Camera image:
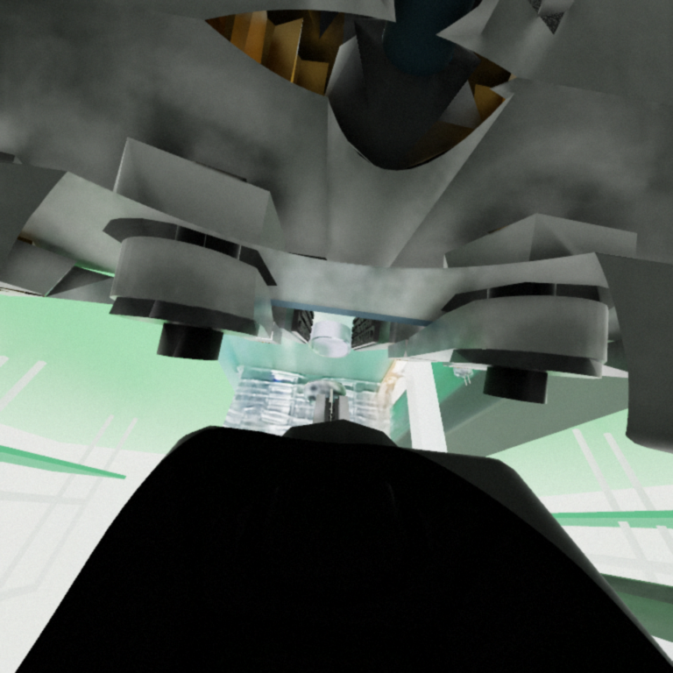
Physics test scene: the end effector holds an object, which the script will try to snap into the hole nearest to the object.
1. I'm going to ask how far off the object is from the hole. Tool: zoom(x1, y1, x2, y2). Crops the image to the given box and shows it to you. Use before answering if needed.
zoom(280, 320, 390, 430)
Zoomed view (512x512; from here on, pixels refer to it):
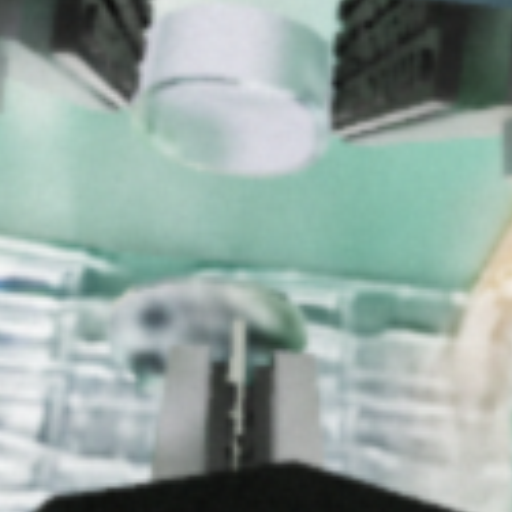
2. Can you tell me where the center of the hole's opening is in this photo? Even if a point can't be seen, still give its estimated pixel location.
(231, 128)
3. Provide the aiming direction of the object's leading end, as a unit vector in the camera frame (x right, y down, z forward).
[0.00, -0.62, 0.79]
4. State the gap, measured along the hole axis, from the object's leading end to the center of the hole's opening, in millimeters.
28.8 mm
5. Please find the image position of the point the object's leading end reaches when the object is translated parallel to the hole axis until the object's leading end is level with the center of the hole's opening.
(231, 136)
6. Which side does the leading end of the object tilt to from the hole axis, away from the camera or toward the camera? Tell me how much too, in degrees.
away, 15 degrees
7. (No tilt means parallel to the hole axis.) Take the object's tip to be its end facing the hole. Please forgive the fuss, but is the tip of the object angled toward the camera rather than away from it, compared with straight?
No
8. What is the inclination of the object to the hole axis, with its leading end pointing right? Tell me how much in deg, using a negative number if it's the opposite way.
-3
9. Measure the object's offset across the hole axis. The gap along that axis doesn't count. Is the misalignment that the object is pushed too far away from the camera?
Yes
